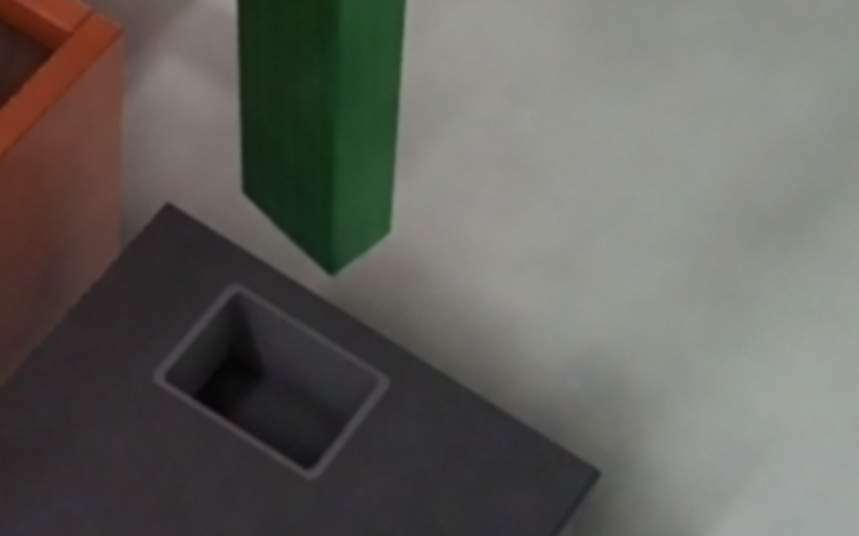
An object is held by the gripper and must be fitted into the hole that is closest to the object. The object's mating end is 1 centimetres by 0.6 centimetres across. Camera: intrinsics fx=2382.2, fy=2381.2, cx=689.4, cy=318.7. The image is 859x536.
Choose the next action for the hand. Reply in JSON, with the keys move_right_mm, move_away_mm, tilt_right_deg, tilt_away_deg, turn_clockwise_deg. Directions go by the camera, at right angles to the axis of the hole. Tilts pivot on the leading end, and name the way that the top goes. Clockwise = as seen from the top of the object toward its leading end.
{"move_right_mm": -1.8, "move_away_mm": 1.0, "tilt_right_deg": 4, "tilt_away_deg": -1, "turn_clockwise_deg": -13}
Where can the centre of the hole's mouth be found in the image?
[272, 379]
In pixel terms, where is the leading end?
[315, 247]
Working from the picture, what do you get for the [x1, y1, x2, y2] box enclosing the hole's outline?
[160, 289, 382, 472]
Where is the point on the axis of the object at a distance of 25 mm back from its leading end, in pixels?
[319, 38]
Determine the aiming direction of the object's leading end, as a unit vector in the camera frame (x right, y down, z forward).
[-0.14, 0.53, 0.84]
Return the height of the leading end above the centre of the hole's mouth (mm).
22.8 mm
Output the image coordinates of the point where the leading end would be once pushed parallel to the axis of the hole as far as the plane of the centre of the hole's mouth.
[293, 392]
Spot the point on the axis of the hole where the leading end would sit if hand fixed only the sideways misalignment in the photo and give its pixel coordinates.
[293, 232]
